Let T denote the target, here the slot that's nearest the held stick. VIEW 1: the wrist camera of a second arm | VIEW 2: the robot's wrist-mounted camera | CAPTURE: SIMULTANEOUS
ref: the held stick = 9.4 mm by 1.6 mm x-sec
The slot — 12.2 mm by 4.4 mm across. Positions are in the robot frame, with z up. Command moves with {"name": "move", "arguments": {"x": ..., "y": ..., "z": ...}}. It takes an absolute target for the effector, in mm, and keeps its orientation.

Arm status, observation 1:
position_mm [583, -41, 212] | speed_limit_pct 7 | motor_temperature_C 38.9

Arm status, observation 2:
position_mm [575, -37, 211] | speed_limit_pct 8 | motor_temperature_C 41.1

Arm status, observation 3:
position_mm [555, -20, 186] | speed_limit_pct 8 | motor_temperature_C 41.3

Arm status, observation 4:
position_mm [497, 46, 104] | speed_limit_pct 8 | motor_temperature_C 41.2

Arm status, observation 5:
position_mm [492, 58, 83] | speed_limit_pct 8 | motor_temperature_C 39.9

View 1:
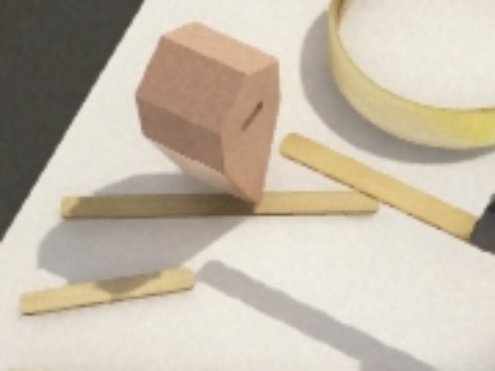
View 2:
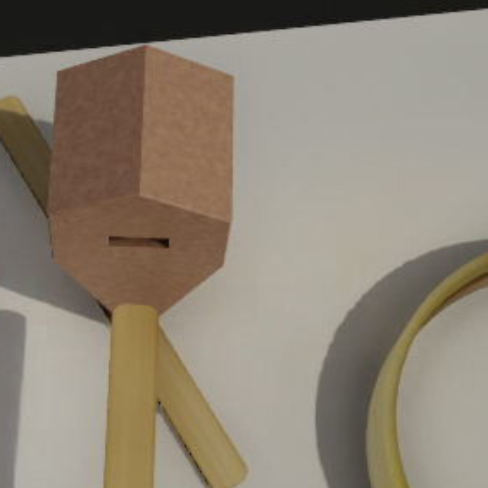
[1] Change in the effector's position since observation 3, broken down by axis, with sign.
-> [-63, 78, -103]

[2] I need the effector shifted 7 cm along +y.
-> {"name": "move", "arguments": {"x": 492, "y": 128, "z": 83}}
